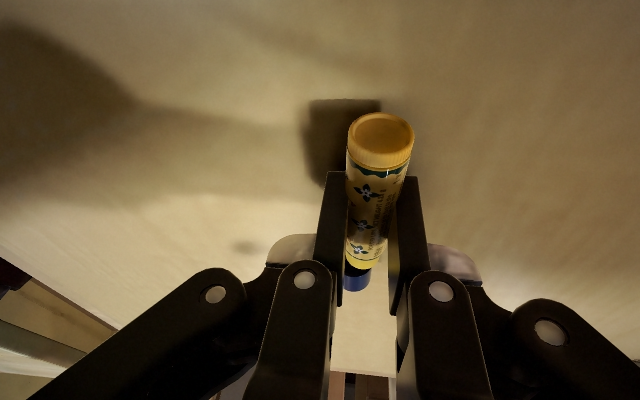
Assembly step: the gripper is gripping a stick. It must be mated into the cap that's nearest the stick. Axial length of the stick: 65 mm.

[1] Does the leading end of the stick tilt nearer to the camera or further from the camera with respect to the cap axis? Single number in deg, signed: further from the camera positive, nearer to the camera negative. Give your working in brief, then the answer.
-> If it were straight, the stick would be seen about 31° from end-on
It's seen about 27° from end-on
Its rear end leans 31 - 27 = 4° nearer to the camera, so its leading end points further from the camera
Answer: 4

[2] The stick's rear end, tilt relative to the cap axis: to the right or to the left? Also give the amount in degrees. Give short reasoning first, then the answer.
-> Leading end at [362, 255]
50 mm back along its center line: [374, 173]
If it were straight, that would be at [367, 163]
The difference has a component of 7.0 px to the right
At about 3.6 px/mm, that's 7.0 / 3.6 = 1.9 mm
Its rear end leans asin(1.9 / 50) = 2° that way, so its leading end points to the left
Answer: right, 2°

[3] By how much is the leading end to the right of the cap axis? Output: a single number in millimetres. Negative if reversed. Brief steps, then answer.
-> Leading end at [362, 255], cap at [353, 259]
Gap along the axis ≈ 4.3 mm
Pushed straight in, it lands at [361, 260]
Its miss has a component of 8.4 px to the right
Scale that way ≈ 2.42 px/mm
Offset = 8.4 / 2.42 = 3.5 mm
Answer: 3.5
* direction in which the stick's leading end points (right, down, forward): [0.04, 0.59, 0.80]
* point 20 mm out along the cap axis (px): [354, 231]
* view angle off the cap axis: 30°
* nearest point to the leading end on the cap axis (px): [353, 254]
